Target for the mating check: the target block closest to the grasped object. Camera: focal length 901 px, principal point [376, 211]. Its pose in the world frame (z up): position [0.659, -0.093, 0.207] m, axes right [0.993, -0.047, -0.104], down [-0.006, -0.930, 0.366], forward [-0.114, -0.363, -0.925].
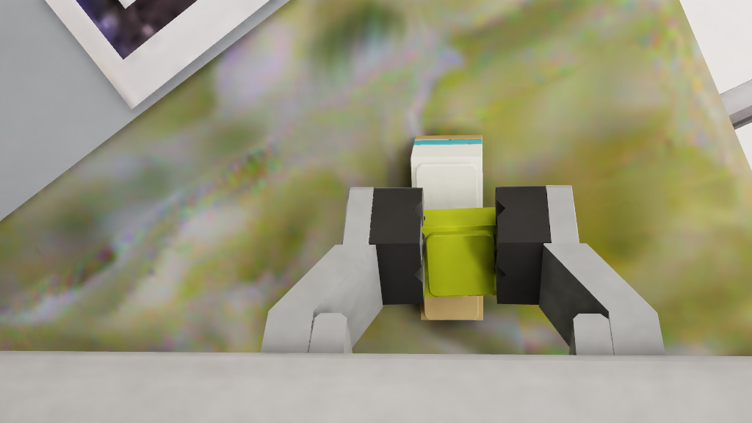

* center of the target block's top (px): [447, 210]
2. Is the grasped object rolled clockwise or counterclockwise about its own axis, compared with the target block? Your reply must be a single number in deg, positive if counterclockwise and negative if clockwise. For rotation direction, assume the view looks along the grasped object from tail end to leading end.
2
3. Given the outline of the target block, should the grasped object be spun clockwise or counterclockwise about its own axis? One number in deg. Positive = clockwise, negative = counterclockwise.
2
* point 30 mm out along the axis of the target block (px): [442, 268]
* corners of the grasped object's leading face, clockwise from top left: [421, 209], [497, 206], [499, 274], [426, 276]
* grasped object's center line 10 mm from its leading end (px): [460, 262]
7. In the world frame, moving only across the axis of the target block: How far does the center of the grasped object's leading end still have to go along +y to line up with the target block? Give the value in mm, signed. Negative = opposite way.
2.9
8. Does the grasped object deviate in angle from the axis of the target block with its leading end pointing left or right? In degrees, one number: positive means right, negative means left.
-1
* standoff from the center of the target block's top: 10.9 mm
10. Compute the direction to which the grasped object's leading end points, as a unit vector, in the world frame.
[-0.01, 0.01, -1.00]
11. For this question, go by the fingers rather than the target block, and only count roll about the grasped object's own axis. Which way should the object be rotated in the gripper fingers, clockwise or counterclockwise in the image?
Clockwise
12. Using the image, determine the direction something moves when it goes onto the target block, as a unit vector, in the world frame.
[0.00, 0.00, -1.00]
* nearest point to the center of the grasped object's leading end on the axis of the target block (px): [445, 229]
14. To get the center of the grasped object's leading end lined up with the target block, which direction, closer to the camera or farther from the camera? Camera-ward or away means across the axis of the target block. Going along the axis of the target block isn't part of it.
closer
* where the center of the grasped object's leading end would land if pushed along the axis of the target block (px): [462, 223]
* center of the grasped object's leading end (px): [461, 242]
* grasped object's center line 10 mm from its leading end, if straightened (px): [460, 262]
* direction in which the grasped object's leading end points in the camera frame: [0.09, -0.38, 0.92]
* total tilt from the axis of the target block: 1 deg
